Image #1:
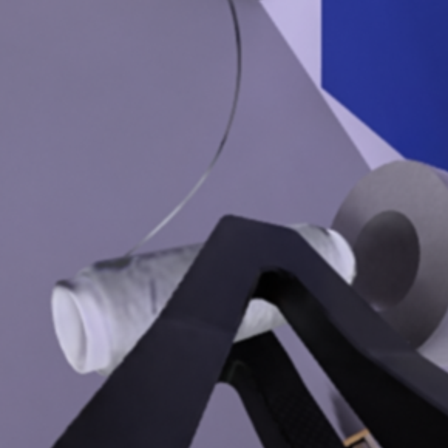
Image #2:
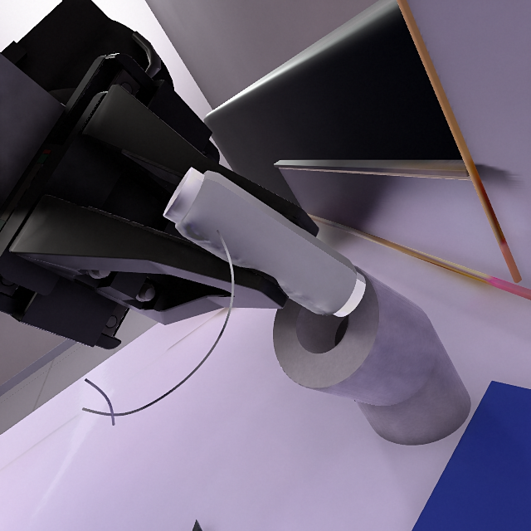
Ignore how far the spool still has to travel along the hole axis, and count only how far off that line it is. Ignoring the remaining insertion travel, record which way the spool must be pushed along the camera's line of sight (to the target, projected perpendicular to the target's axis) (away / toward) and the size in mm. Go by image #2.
Away, 7.6 mm

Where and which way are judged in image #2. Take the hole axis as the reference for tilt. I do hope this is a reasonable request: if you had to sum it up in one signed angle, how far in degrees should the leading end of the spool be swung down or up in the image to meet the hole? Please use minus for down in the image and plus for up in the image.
+4°

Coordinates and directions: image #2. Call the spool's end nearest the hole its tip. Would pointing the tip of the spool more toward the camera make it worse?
Yes

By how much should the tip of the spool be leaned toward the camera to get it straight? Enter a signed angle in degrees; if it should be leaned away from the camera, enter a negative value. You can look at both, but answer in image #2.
-21°

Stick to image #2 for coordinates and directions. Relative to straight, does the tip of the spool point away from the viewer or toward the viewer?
toward

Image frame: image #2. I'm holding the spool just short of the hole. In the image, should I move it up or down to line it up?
down

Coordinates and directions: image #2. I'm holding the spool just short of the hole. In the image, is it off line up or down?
up

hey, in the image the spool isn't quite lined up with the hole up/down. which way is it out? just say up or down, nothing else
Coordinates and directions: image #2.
up
